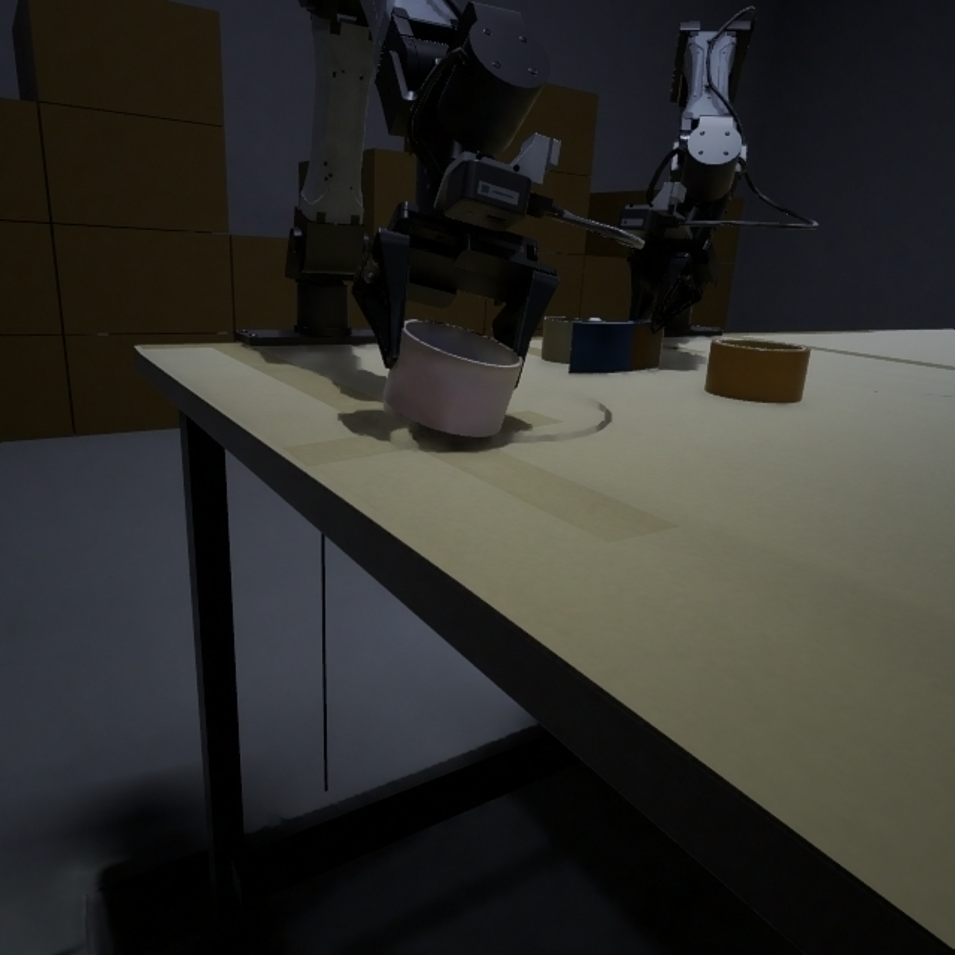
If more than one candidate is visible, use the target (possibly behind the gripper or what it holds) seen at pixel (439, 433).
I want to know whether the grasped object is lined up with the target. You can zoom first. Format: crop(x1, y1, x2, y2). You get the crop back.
crop(150, 100, 680, 630)
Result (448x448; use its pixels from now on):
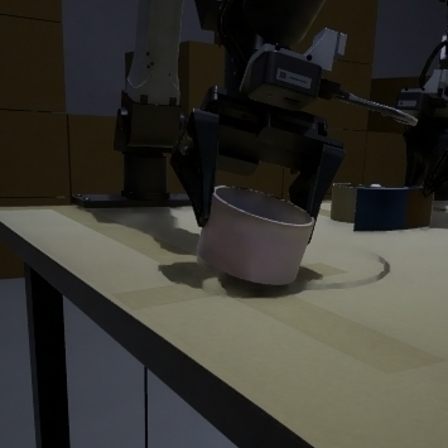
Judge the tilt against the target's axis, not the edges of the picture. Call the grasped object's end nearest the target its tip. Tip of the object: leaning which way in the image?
Left
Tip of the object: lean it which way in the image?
Right
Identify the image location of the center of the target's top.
(244, 282)
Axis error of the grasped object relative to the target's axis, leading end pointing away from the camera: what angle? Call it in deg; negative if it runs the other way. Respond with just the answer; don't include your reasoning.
7.3
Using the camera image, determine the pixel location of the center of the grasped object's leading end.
(246, 262)
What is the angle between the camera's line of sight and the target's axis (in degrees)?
76.3°
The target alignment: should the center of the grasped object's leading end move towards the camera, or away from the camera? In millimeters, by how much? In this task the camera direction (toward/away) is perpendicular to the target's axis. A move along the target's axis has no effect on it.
Hard to tell from this view: somewhere between 10.0 mm towards and 8.0 mm away. I'd look again from closer, or from another side.
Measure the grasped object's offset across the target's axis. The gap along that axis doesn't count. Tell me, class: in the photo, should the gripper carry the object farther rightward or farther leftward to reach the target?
It should carry it farther leftward.
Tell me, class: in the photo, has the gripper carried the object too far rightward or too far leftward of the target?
It has carried it too far rightward.
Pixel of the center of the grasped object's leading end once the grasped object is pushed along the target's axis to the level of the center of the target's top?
(246, 281)
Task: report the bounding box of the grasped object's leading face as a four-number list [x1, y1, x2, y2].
[196, 241, 295, 285]
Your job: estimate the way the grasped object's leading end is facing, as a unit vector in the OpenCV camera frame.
[-0.29, 0.87, 0.39]
